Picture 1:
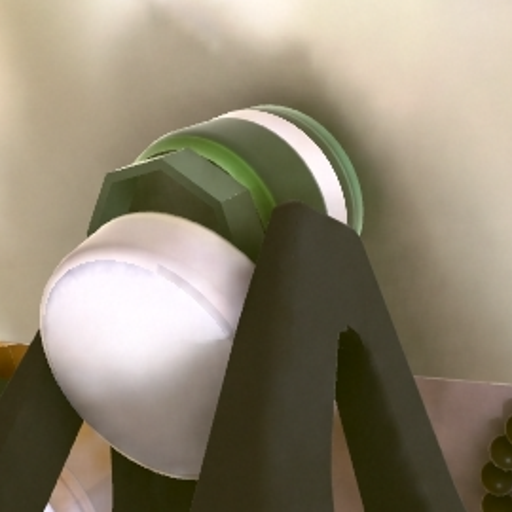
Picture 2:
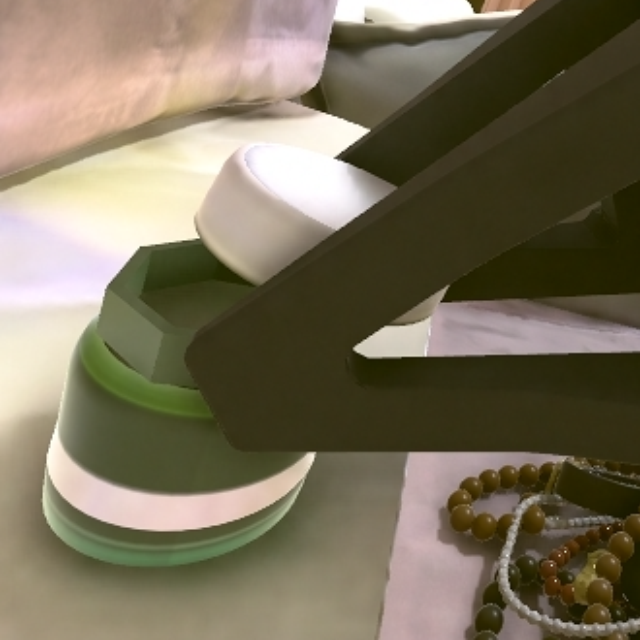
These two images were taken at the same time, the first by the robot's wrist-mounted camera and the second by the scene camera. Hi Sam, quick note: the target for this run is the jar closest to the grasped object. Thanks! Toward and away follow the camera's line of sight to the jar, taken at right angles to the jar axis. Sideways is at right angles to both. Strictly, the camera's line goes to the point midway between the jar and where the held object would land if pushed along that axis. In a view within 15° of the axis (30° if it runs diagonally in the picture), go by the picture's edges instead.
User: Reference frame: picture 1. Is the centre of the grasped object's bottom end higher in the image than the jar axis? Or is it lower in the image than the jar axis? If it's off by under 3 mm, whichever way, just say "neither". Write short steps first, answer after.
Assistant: Leading end at (183, 326), jar at (161, 256)
Gap along the axis ≈ 3.7 mm
Pushed straight on, it lands at (201, 315)
Its miss has a component of 70.9 px down in the image
Scale that way ≈ 7.87 px/mm
Offset = 70.9 / 7.87 = 9.0 mm
So: lower

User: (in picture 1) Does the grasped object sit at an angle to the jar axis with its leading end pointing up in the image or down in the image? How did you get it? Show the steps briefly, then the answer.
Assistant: Leading end at (183, 326)
10 mm back along its center line: (139, 371)
If it were straight, that would be at (130, 357)
The difference has a component of 15.9 px down in the image
At about 8.78 px/mm, that's 15.9 / 8.78 = 1.8 mm
Its rear end leans asin(1.8 / 10) = 10° that way, so its leading end points up in the image
So: up

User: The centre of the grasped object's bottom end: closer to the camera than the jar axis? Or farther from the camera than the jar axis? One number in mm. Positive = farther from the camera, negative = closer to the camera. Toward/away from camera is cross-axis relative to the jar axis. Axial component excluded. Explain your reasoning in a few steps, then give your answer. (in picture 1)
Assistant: Picture 1: leading end at (183, 326), jar at (161, 256)
Picture 2: leading end at (326, 259), jar at (244, 284)
Let g be the gap along the axis, d the offset away from picture 1's camera, and s the offset downward in picture 1
s ≈ 9.0 mm
In picture 1 it looks 1.2 mm out along the axis: 0.7 g + 0.71 d - 0.04 s = 1.2
In picture 2 it looks 4.8 mm out along the axis: 0.87 g - 0.48 d + 0.09 s = 4.8
Solving: g = 3.8 mm, d = -1.5 mm
So: -1.5
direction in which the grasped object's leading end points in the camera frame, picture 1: [0.51, -0.34, 0.79]
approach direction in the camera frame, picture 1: [0.60, -0.19, 0.77]
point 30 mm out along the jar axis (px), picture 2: (308, 58)
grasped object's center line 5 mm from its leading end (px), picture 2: (343, 227)
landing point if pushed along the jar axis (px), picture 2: (319, 283)

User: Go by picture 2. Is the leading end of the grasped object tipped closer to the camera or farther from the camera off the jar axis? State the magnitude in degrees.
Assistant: 2° closer

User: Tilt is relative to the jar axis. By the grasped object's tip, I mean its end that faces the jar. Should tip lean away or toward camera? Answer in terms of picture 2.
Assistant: away
